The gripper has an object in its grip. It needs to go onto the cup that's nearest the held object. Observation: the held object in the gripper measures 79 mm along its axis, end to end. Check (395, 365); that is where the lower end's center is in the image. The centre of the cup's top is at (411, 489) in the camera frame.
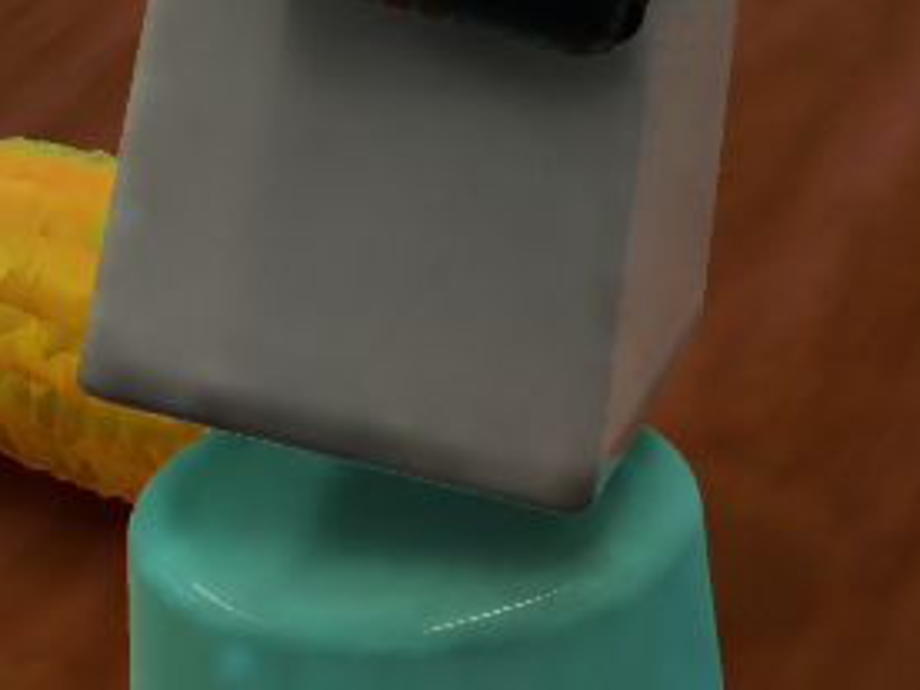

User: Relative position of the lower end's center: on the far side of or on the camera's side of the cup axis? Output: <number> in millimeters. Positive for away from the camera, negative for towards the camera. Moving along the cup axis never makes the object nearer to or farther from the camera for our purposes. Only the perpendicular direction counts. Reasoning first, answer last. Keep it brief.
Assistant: Lower end at (395, 365), cup at (411, 489)
Gap along the axis ≈ 6.5 mm
Pushed straight on, it lands at (402, 453)
Its miss has a component of 36.7 px away from the camera
Scale that way ≈ 6.58 px/mm
Offset = 36.7 / 6.58 = 5.6 mm
=> 5.6

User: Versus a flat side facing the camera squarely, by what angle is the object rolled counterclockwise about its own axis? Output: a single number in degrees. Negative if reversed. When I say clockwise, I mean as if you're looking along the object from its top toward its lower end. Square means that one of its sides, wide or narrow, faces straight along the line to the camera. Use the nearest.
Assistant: -12
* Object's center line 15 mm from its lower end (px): (427, 158)
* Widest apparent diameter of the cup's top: 562 px
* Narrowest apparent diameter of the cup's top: 250 px
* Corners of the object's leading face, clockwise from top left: (229, 222), (702, 334), (584, 528), (66, 399)
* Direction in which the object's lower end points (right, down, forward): [-0.12, 0.89, 0.44]
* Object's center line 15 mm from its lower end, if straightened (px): (381, 158)
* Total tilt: 12°
